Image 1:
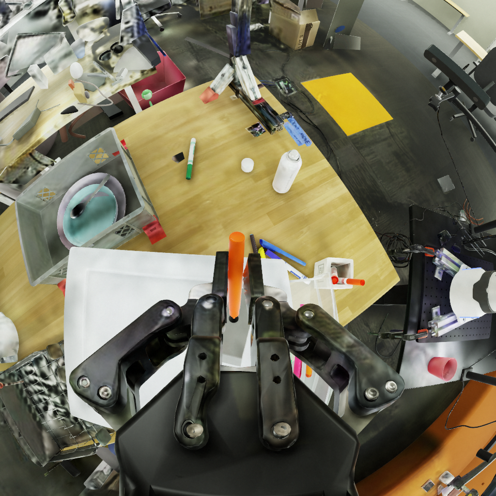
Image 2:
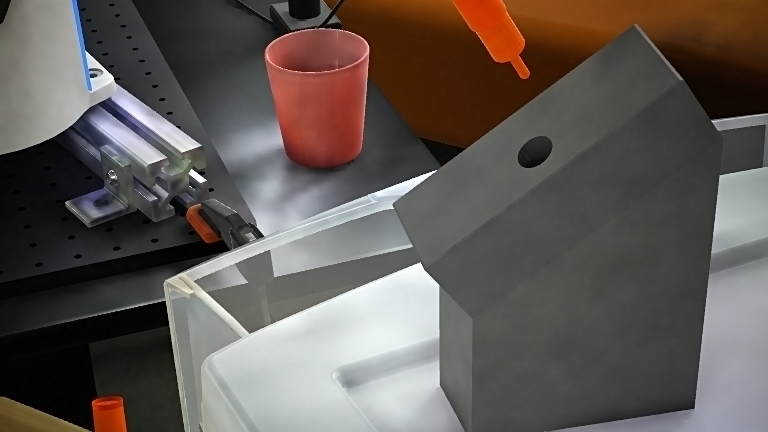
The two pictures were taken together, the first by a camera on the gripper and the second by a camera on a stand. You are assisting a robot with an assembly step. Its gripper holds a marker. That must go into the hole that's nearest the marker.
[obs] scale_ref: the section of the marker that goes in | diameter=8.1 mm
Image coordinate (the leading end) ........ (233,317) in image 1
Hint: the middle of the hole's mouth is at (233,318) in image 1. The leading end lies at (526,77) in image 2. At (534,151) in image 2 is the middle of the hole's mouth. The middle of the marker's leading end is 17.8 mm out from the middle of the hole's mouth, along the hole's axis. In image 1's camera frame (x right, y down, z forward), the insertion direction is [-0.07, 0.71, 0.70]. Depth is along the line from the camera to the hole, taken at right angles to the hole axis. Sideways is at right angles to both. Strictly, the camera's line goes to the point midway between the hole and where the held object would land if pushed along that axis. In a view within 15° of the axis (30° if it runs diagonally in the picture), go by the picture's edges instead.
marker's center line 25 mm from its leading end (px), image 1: (234,304)
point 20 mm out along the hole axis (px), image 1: (234,307)
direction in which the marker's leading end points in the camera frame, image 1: [-0.06, 0.66, 0.75]
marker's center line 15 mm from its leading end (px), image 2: (498,32)
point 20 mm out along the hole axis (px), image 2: (493,100)
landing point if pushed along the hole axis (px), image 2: (562,123)
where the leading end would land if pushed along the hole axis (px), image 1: (233,327)
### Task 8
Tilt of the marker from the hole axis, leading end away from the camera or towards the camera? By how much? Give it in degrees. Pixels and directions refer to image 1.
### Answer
4.0° away
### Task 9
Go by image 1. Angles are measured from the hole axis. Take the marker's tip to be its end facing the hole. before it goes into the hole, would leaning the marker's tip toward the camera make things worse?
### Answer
no
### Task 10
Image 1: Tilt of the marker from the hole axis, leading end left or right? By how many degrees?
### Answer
0.2° right
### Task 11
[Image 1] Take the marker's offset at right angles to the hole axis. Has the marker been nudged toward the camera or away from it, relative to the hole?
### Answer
Toward it
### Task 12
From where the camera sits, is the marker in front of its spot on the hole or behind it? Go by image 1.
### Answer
in front
